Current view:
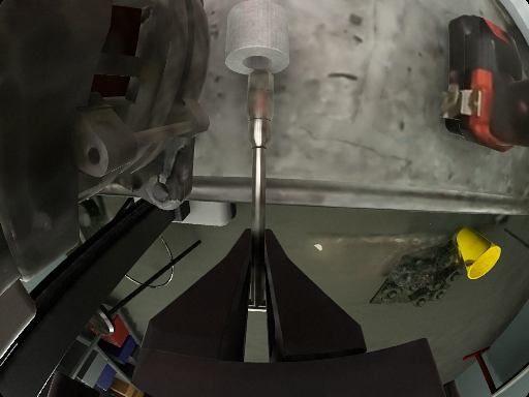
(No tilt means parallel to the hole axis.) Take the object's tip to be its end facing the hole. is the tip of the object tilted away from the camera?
yes
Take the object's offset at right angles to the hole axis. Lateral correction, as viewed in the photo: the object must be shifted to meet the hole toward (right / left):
Left
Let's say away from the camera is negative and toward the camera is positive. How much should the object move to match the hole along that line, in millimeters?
+15 mm
